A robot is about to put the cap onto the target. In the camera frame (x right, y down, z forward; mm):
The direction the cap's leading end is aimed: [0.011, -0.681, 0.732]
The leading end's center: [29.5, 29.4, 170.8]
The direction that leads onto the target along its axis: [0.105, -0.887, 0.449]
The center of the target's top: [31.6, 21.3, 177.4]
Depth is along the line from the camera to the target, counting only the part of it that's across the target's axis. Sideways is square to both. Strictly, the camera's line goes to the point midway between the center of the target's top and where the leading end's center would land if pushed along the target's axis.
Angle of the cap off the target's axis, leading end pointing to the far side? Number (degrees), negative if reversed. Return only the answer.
+19

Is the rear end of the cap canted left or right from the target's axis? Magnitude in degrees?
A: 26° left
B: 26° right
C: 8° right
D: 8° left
C

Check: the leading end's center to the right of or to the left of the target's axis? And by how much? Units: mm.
left, 0.6 mm
